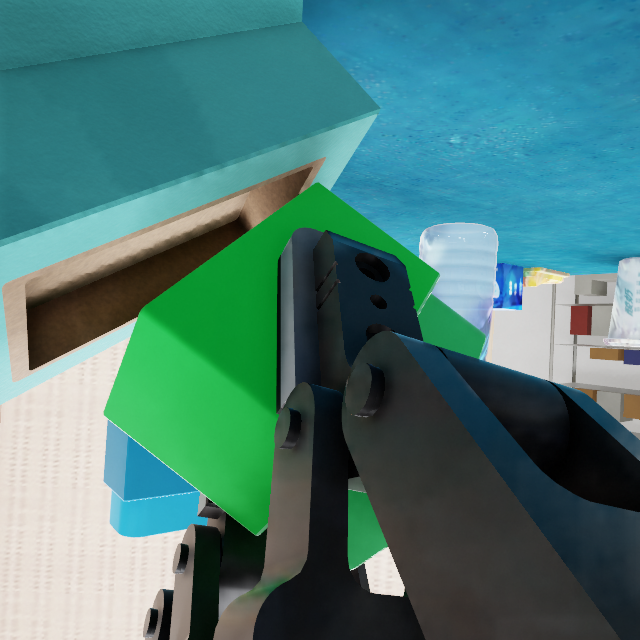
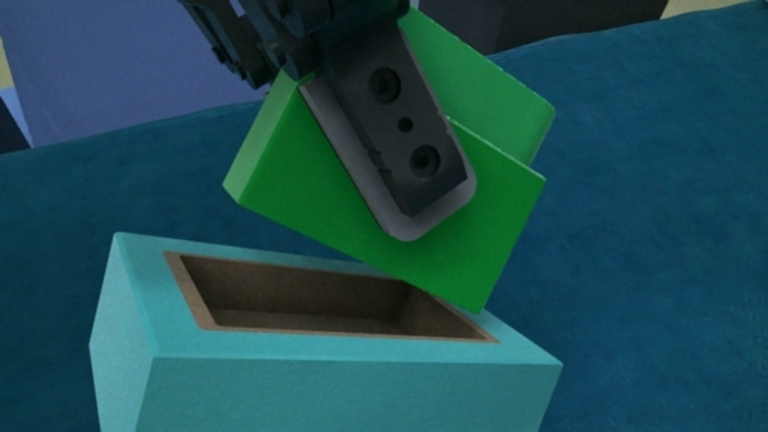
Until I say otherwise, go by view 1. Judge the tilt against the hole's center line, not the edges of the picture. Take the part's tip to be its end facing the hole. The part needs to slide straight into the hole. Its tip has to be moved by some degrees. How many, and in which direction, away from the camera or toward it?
4 degrees, away from the camera.

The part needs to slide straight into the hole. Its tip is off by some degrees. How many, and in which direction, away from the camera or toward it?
4 degrees, toward the camera.

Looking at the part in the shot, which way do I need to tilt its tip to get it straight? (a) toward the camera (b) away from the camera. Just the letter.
b

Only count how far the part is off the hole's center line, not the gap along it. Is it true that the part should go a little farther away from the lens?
Yes

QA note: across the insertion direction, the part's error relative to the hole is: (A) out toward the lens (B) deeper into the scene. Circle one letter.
A

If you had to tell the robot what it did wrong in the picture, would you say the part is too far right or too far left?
I'd say it's too far right.

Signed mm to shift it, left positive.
4 mm

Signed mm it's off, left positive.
-4 mm

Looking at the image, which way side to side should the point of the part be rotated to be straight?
Right

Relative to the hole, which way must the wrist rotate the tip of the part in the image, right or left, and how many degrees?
Right, 14 degrees

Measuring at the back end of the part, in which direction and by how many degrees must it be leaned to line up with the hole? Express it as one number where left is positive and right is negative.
+14°
